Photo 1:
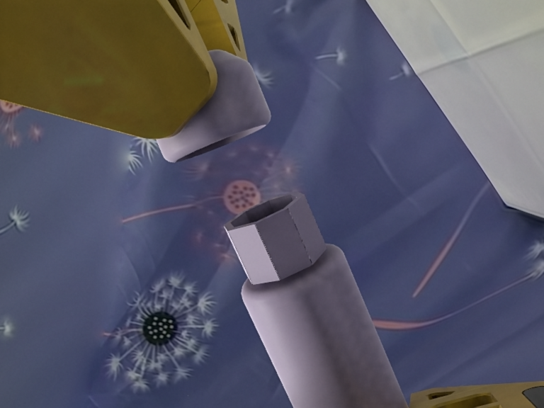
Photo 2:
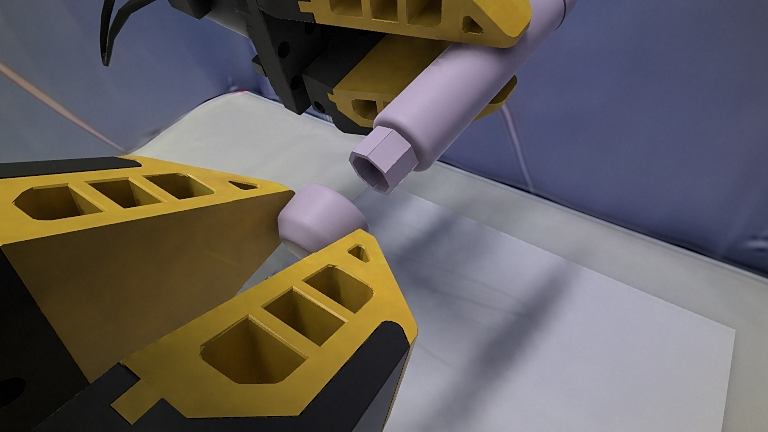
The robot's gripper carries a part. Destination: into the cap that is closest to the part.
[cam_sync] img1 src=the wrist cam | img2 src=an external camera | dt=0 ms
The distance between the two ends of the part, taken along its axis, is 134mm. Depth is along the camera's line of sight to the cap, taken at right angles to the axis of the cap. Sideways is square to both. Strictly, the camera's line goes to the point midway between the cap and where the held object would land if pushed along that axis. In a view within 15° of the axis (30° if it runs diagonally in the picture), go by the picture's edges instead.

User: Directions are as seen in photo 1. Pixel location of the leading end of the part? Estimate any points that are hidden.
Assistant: (263, 210)
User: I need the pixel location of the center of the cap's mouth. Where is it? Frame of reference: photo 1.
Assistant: (220, 143)
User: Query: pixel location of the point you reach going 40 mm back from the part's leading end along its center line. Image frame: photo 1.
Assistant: (341, 385)
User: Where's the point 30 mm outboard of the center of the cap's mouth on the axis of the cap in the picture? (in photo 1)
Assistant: (281, 288)
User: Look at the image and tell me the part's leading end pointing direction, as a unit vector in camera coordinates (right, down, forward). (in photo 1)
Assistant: [-0.40, -0.90, -0.20]
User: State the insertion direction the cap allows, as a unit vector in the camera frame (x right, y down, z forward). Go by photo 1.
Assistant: [-0.38, -0.92, -0.07]
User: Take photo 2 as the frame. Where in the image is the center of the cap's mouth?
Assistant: (338, 208)
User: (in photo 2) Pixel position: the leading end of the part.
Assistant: (370, 174)
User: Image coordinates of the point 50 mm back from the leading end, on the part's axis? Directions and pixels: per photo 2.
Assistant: (470, 70)
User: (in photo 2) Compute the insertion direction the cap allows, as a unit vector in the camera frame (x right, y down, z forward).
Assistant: [-0.54, 0.76, -0.38]
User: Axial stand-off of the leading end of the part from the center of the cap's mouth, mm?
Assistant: 15 mm
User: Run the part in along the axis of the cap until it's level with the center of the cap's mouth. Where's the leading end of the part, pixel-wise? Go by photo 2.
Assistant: (340, 213)
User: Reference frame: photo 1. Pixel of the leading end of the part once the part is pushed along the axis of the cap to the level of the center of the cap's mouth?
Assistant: (233, 138)
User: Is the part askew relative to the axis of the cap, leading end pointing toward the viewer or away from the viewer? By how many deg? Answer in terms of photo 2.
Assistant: away, 4°
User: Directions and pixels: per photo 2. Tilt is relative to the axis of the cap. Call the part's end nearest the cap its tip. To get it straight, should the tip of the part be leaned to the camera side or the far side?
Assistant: Lean it 4° to the camera side.
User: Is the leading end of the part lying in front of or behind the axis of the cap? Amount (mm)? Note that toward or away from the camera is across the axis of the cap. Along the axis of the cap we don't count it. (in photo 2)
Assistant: behind, 2 mm
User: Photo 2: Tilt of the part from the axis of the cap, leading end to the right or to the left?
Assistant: left
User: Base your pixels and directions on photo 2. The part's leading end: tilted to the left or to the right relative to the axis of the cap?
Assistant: left
